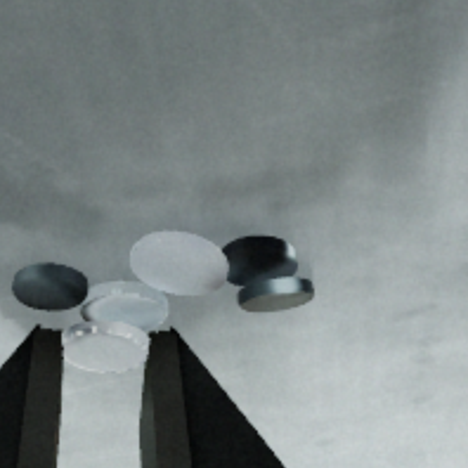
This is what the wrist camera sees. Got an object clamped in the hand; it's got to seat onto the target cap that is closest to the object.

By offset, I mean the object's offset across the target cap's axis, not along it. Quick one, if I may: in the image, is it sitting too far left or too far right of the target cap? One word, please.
left

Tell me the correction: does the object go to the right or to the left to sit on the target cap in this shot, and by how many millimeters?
To the right, 3.6 millimeters

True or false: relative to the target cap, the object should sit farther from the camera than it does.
False

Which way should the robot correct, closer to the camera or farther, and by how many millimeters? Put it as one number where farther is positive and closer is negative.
-1.8 mm

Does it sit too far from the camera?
Yes.
